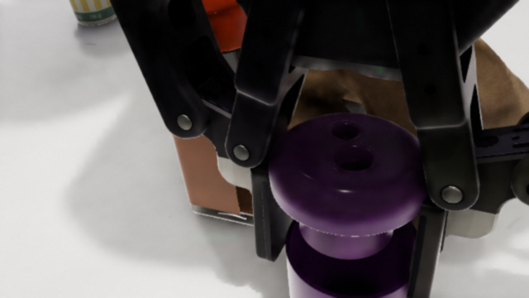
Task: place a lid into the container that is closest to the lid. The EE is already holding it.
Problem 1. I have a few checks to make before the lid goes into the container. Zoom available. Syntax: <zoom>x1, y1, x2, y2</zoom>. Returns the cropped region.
<zoom>150, 8, 440, 298</zoom>
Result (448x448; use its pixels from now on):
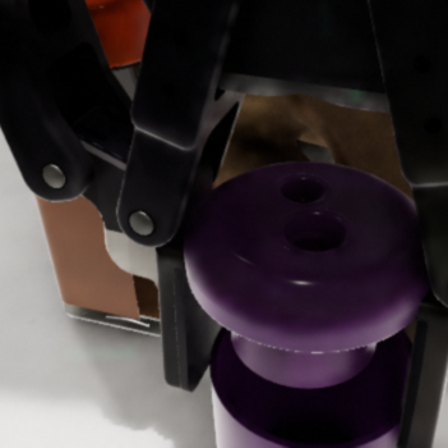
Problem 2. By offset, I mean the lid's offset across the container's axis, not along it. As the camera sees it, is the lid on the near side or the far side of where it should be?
the far side
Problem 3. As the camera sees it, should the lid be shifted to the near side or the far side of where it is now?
the near side
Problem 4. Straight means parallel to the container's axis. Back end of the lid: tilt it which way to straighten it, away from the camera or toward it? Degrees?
Toward the camera, 4°
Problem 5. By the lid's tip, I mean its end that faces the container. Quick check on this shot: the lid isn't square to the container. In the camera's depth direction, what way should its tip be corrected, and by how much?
Away from the camera, 4°
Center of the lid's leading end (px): (302, 333)
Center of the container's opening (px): (313, 361)
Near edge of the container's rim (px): (311, 444)
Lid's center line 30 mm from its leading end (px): (309, 213)
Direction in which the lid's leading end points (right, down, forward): [0.05, 0.81, 0.59]
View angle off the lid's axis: 46 deg
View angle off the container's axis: 40 deg
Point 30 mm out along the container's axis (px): (316, 253)
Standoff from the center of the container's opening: 6 mm
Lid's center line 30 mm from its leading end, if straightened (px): (305, 219)
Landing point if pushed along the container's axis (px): (302, 354)
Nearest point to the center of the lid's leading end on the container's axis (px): (313, 340)
